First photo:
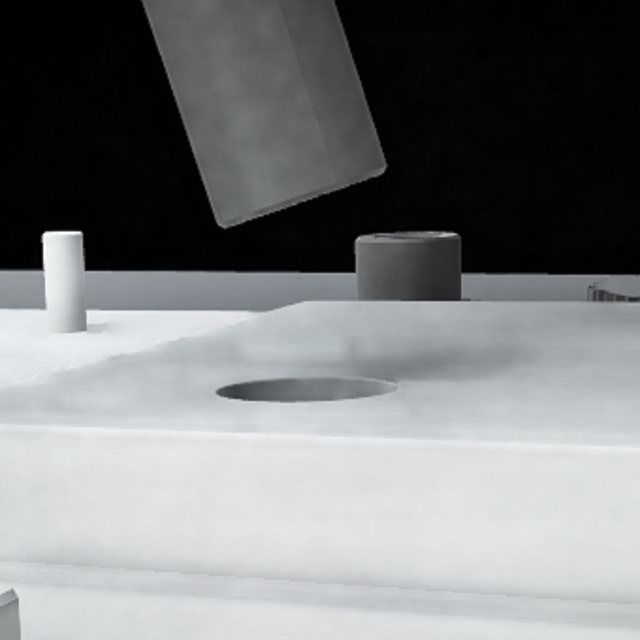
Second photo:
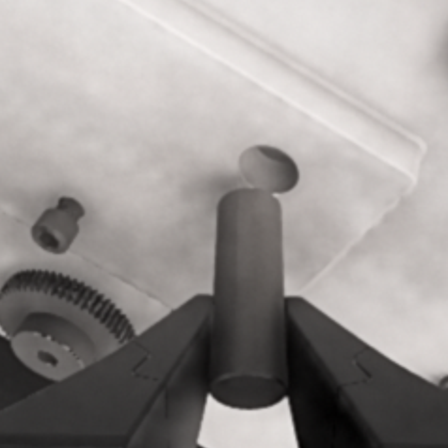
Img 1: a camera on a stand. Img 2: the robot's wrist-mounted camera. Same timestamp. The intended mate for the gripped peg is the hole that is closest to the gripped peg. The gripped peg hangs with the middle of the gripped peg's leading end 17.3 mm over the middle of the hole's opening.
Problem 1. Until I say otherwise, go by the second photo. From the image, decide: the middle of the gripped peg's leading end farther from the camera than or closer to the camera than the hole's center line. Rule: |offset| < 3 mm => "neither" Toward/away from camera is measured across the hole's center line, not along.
neither
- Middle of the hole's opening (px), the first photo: (307, 388)
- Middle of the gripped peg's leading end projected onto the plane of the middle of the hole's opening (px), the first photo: (308, 391)
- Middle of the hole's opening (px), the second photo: (267, 170)
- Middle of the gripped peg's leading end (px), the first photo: (303, 200)
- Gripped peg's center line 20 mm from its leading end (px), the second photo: (248, 274)
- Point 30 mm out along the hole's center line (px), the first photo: (298, 56)
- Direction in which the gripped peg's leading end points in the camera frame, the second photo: [0.03, -0.72, 0.69]
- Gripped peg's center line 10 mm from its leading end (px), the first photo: (268, 92)
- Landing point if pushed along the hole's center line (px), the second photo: (268, 163)
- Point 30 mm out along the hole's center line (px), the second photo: (233, 251)
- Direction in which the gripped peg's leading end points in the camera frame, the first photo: [0.32, 0.93, 0.16]
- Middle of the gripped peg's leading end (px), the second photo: (249, 207)
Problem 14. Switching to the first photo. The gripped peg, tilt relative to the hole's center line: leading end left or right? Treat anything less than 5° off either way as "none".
Right
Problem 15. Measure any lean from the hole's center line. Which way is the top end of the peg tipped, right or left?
It's tipped left.
